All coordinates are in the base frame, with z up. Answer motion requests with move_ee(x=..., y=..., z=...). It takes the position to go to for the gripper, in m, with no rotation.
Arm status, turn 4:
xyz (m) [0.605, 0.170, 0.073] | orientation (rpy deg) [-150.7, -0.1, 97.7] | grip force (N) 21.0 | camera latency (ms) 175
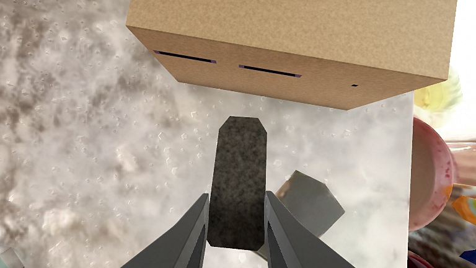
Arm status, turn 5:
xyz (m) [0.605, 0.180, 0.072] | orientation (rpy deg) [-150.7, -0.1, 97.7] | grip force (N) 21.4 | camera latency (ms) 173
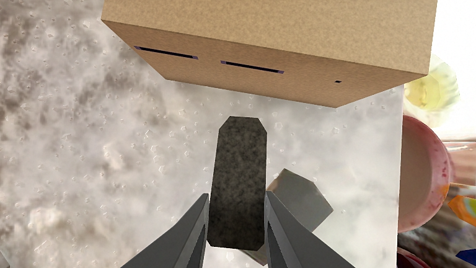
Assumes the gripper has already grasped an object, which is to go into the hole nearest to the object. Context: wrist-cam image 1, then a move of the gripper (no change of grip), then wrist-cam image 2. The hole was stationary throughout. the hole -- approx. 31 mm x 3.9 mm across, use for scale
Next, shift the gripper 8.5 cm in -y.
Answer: move_ee(x=0.605, y=0.095, z=0.072)
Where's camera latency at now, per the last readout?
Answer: 173 ms
